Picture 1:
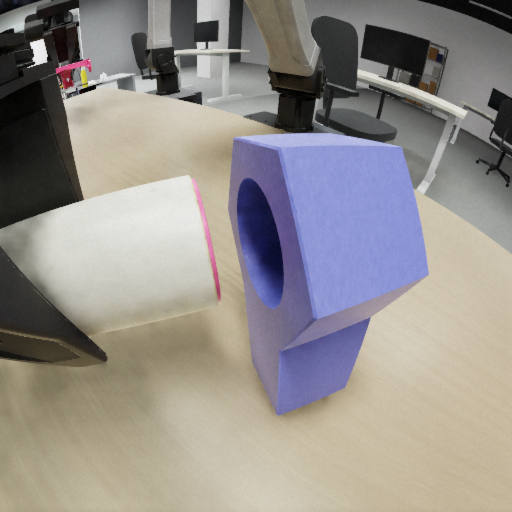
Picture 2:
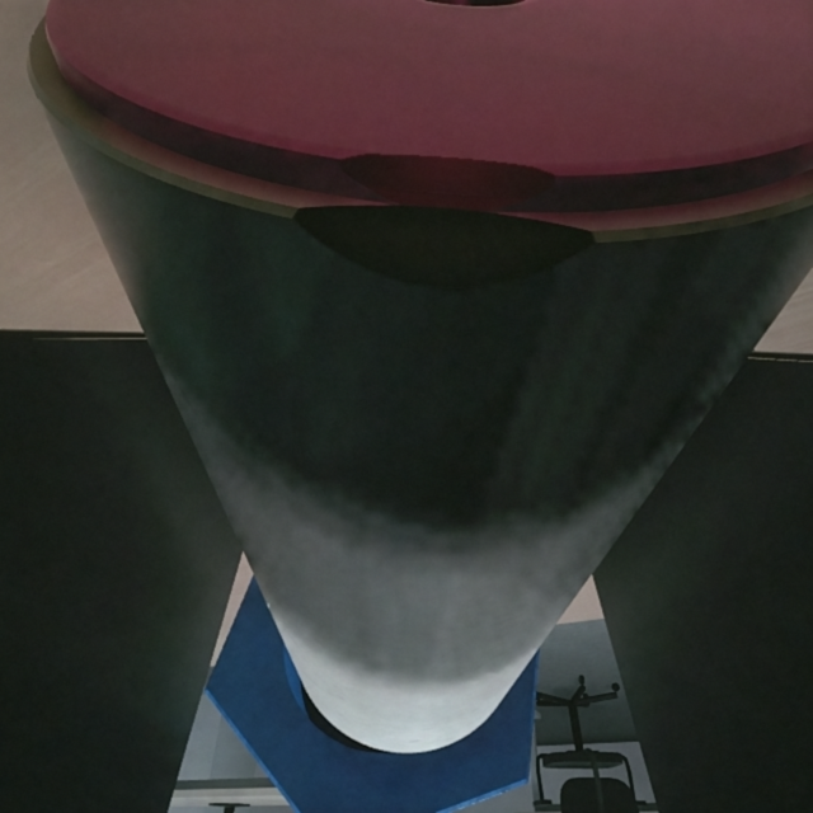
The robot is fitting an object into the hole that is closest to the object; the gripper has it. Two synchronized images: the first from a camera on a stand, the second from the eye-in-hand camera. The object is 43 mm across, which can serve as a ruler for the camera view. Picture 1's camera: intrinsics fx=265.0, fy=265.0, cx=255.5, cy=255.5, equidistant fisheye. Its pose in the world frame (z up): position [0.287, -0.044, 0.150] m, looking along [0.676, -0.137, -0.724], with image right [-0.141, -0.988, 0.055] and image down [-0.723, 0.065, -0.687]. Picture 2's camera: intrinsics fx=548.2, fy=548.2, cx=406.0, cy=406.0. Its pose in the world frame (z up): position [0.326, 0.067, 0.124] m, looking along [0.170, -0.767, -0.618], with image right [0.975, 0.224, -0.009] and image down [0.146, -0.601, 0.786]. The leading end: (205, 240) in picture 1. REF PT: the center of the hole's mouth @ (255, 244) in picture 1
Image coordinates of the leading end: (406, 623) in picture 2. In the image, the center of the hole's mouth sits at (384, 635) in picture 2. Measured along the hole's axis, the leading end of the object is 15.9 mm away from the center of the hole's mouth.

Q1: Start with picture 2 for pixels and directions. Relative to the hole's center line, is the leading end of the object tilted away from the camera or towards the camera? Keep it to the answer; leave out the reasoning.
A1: Towards
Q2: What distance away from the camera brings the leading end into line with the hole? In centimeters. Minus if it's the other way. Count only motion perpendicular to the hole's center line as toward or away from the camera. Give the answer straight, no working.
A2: 0.22
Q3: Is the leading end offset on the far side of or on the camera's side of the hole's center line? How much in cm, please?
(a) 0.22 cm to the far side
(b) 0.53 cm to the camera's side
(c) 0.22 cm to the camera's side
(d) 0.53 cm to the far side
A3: c
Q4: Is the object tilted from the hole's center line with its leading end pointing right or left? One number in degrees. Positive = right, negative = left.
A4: 0
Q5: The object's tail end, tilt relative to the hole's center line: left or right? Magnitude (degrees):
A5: 0°
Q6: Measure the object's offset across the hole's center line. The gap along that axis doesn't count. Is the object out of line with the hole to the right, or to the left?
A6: right
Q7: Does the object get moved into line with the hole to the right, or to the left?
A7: left
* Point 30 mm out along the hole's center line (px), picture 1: (165, 263)
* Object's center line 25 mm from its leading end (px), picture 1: (130, 257)
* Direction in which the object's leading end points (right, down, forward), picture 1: [0.94, -0.22, 0.25]
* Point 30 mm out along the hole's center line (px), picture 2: (384, 585)
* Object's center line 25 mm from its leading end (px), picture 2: (411, 571)
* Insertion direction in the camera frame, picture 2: [-0.03, 0.62, 0.79]
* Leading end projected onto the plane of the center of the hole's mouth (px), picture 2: (404, 646)
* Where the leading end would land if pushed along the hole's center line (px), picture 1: (252, 230)
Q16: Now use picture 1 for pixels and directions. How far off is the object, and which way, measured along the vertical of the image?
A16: 4.6 mm toward the top
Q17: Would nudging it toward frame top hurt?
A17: Yes
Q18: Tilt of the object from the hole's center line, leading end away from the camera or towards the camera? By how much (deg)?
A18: 1° towards
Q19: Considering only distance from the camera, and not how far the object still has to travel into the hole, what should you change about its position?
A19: Move it closer to the camera
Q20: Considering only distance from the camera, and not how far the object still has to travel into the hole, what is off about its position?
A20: It is too far from the camera
